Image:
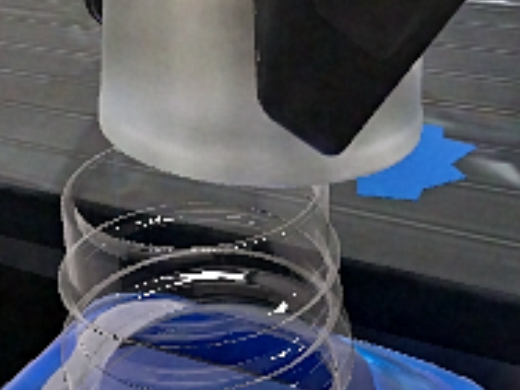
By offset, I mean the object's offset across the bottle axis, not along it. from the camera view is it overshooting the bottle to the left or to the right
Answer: to the right
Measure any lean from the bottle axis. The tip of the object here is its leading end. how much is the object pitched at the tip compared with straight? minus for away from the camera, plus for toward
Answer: +3°
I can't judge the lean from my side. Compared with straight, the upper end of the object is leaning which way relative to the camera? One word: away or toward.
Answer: away
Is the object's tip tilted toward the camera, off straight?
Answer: Yes.
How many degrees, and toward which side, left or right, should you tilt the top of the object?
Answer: 5 degrees, left
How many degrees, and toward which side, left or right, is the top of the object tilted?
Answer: 5 degrees, right
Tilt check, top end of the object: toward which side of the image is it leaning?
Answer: Right
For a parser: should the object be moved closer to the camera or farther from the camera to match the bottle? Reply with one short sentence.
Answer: It should be moved closer to the camera.
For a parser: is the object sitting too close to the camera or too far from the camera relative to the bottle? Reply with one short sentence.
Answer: It is too far from the camera.
